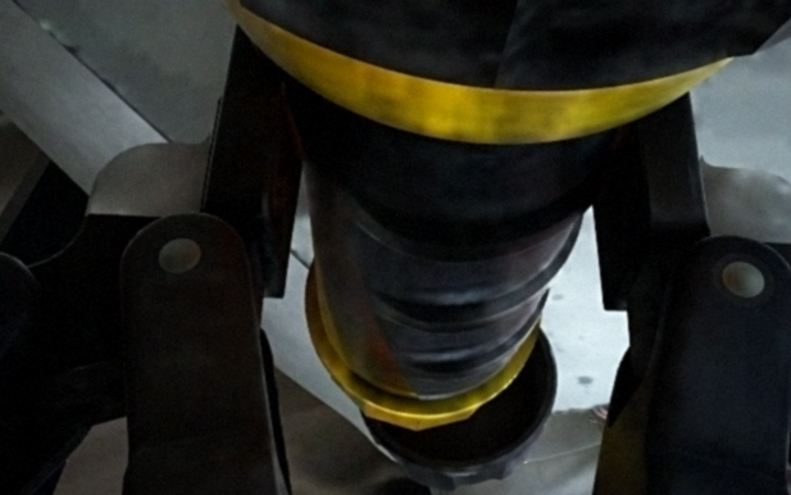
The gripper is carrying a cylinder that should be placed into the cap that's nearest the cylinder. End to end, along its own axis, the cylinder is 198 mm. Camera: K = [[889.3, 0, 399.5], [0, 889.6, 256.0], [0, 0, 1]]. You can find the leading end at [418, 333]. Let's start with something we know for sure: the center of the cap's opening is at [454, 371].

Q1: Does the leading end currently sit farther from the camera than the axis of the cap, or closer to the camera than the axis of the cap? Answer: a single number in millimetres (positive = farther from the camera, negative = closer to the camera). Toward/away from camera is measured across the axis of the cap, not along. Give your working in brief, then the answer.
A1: Leading end at [418, 333], cap at [454, 371]
Gap along the axis ≈ 20.3 mm
Pushed straight in, it lands at [421, 369]
Its miss has a component of 3.8 px farther from the camera
Scale that way ≈ 3.56 px/mm
Offset = 3.8 / 3.56 = 1.1 mm
=> 1.1
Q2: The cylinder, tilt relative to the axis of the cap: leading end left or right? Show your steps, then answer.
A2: Leading end at [418, 333]
50 mm back along its center line: [430, 253]
If it were straight, that would be at [405, 212]
The difference has a component of 22.8 px right
At about 5.31 px/mm, that's 22.8 / 5.31 = 4.3 mm
Its rear end leans asin(4.3 / 50) = 5° that way, so its leading end points left
=> Left
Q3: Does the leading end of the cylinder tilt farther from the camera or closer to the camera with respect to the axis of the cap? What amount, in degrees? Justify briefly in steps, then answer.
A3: Leading end at [418, 333]
50 mm back along its center line: [430, 253]
If it were straight, that would be at [405, 212]
The difference has a component of 38.9 px closer to the camera
At about 4.41 px/mm, that's 38.9 / 4.41 = 8.8 mm
Its rear end leans asin(8.8 / 50) = 10° that way, so its leading end points farther from the camera
=> Farther, 10 deg
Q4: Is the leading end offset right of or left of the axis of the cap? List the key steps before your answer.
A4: Leading end at [418, 333], cap at [454, 371]
Gap along the axis ≈ 20.3 mm
Pushed straight in, it lands at [421, 369]
Its miss has a component of 32.7 px left
Scale that way ≈ 3.9 px/mm
Offset = 32.7 / 3.9 = 8.4 mm
=> Left
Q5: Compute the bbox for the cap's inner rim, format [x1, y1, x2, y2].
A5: [362, 291, 547, 459]
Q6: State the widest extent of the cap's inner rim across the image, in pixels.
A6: 185 px
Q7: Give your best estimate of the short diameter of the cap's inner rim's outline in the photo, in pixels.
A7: 168 px
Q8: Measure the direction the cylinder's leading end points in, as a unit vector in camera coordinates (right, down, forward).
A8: [-0.03, 0.38, 0.92]
